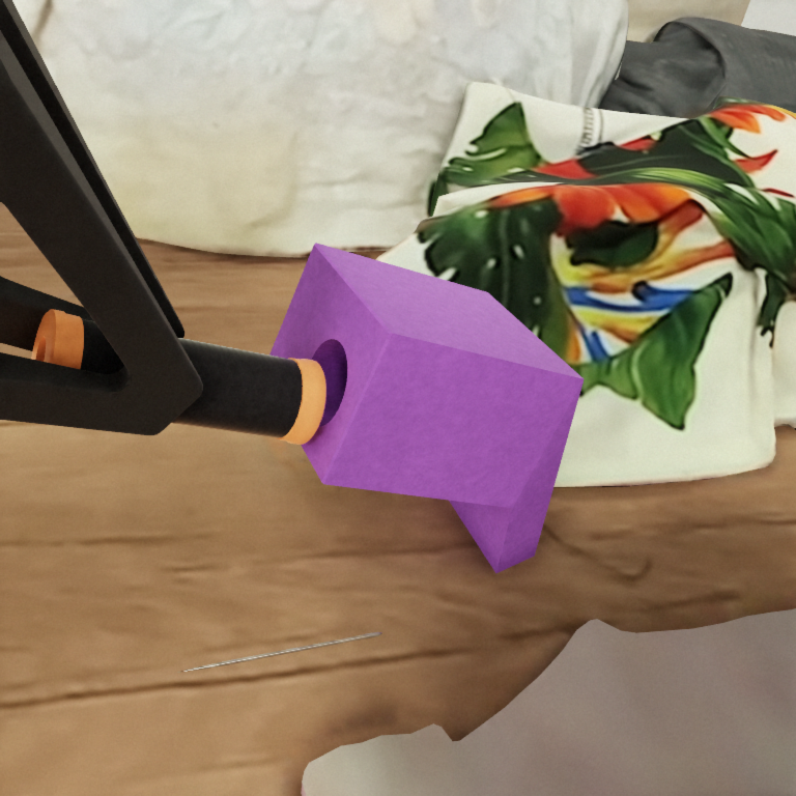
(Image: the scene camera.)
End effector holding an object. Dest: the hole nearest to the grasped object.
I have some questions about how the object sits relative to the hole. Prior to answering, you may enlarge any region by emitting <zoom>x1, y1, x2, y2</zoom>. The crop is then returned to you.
<zoom>0, 170, 480, 650</zoom>
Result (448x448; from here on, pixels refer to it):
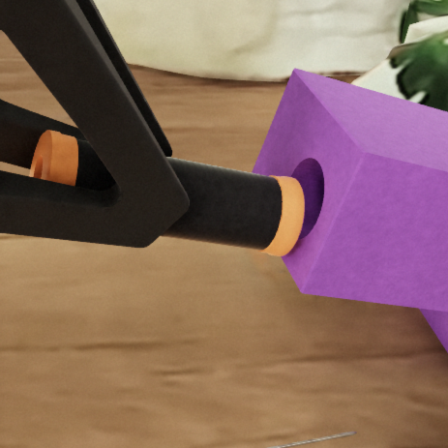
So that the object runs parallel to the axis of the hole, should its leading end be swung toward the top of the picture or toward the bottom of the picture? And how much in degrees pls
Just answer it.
1° down
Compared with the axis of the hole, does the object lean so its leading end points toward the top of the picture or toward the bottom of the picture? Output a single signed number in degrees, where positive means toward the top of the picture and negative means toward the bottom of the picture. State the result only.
1
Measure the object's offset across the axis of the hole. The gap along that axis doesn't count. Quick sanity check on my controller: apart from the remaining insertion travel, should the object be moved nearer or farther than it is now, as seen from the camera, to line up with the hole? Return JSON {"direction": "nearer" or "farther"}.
{"direction": "nearer"}
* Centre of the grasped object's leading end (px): [286, 217]
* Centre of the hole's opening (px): [303, 198]
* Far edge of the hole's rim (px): [284, 195]
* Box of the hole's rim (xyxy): [283, 157, 324, 239]
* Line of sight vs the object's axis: 64°
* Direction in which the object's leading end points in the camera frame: [0.84, 0.15, 0.53]
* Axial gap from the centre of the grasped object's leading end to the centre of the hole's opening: 1.8 mm
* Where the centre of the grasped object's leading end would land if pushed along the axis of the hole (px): [293, 218]
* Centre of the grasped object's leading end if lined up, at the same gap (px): [296, 197]
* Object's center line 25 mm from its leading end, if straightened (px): [187, 199]
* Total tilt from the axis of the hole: 1°
